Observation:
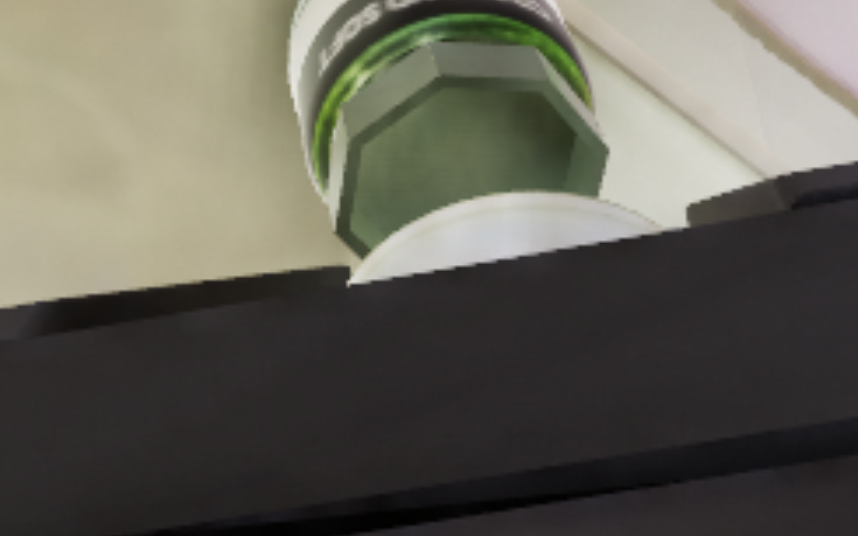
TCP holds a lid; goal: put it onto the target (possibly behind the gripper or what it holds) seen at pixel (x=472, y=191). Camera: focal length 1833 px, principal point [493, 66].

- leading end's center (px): [523, 329]
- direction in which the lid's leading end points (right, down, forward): [-0.06, -0.62, 0.78]
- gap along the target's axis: 22 mm
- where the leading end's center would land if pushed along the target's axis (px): [475, 188]
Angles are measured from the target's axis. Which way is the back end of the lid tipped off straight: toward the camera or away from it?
The back end is tipped away from the camera.
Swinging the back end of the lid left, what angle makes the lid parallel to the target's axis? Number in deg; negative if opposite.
-10
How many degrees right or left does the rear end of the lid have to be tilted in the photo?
10° right.
